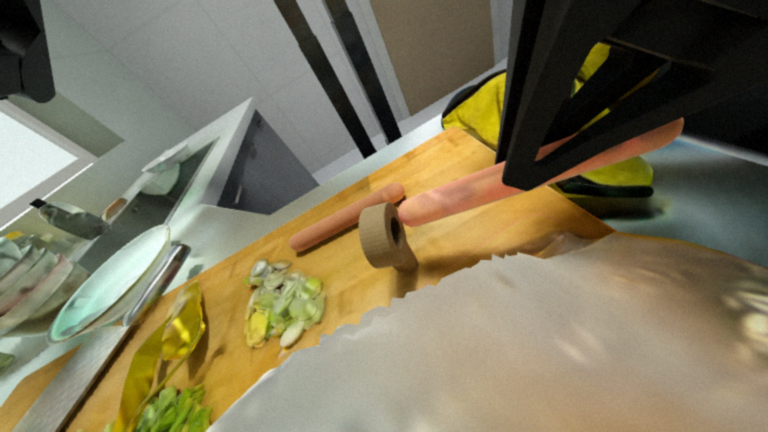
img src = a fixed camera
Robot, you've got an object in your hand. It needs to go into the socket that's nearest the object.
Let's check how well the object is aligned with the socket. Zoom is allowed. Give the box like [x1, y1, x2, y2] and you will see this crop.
[360, 130, 540, 310]
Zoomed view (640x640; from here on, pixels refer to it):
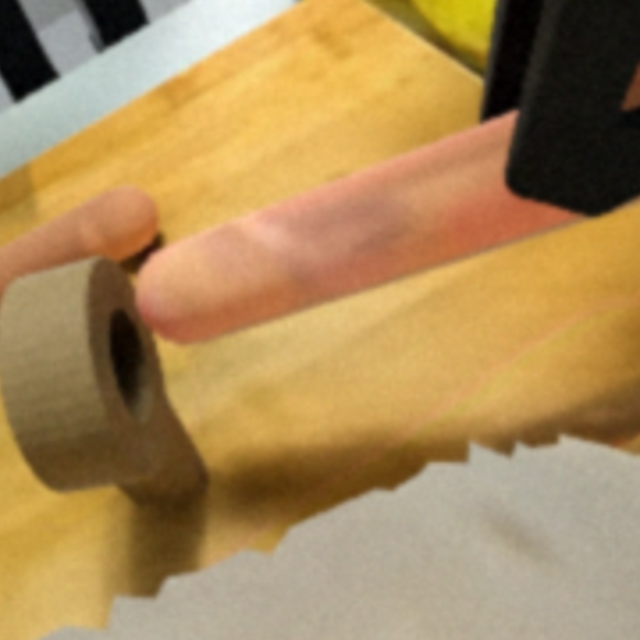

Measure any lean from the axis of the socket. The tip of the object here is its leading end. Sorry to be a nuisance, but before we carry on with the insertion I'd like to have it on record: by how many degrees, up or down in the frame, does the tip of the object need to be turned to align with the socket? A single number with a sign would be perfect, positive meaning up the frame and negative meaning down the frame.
+5°

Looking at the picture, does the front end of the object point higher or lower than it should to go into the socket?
lower

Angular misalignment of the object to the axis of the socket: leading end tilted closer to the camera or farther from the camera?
farther

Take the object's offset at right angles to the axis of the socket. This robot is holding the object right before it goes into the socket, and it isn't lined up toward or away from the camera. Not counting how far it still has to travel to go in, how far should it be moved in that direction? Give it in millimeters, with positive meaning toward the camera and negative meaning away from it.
+7 mm

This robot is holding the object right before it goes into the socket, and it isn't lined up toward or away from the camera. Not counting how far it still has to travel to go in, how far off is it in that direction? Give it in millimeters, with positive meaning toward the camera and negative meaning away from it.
-7 mm

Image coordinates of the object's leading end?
[140, 309]

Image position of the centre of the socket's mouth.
[131, 364]

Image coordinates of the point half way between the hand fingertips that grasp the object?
[533, 171]

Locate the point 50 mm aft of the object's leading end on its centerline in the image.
[422, 210]

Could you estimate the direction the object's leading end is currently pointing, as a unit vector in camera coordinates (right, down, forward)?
[-0.85, 0.31, 0.42]

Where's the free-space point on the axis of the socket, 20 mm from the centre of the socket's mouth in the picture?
[244, 339]

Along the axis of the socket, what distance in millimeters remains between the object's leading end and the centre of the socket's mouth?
2 mm

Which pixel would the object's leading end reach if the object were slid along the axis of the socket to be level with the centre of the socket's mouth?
[131, 311]
